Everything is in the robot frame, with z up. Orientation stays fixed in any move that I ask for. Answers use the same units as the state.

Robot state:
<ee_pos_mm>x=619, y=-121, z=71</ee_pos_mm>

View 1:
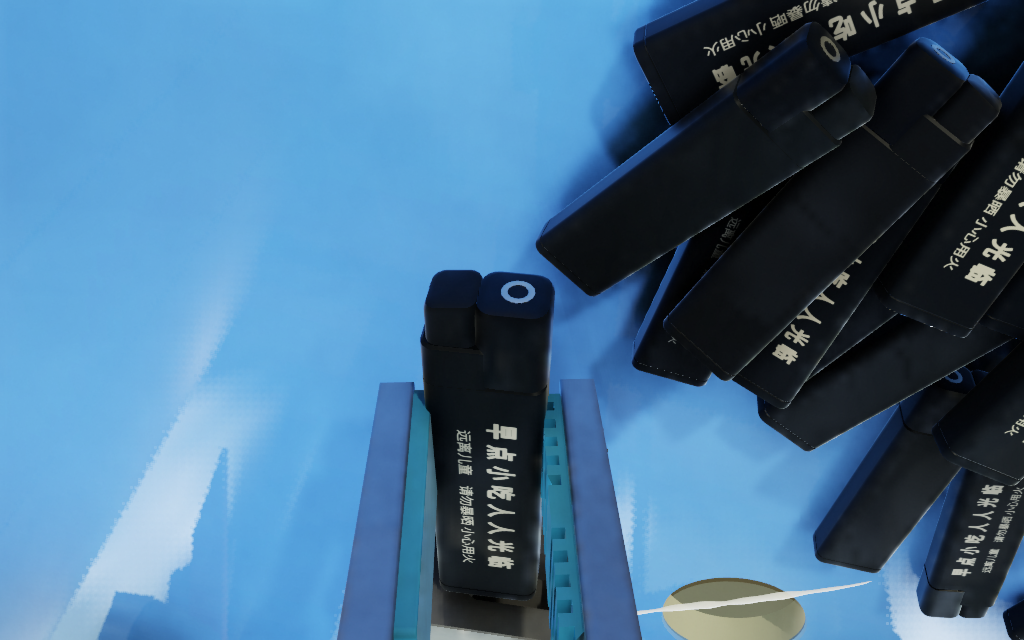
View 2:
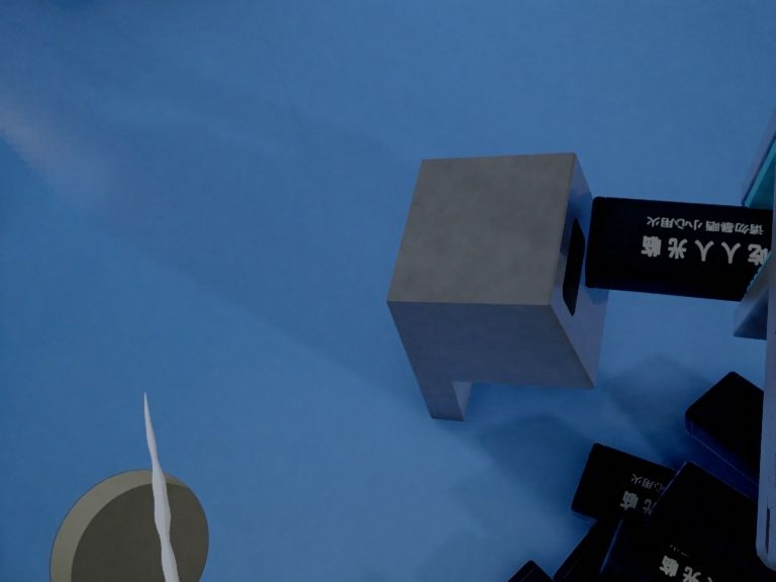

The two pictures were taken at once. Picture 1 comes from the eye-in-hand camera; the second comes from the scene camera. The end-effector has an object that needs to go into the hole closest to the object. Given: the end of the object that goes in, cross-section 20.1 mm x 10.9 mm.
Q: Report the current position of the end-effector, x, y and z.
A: x=619, y=-121, z=71
